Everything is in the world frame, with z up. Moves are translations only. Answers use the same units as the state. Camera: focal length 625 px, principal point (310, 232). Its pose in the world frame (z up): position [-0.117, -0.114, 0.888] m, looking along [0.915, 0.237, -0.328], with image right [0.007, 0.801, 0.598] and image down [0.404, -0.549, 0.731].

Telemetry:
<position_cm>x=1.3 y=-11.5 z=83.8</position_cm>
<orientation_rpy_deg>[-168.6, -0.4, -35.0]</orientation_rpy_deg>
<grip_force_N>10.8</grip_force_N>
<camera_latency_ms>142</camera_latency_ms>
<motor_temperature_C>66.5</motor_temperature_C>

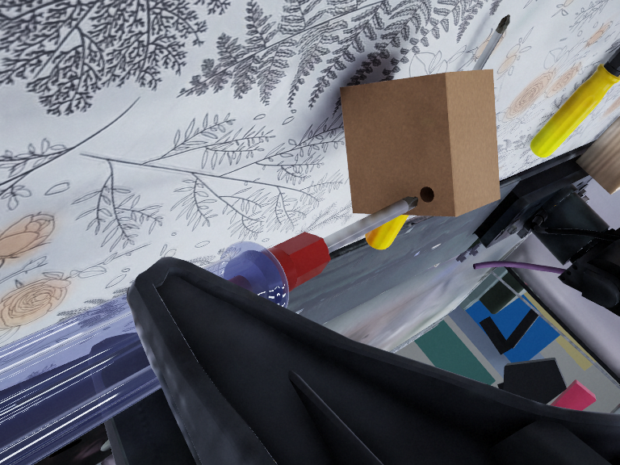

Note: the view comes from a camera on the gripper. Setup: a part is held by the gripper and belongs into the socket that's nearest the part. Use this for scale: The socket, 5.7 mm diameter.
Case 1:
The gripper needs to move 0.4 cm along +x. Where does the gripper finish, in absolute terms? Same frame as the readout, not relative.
x=1.7 y=-11.5 z=83.8
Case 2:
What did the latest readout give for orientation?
[-168.6, -0.4, -35.0]
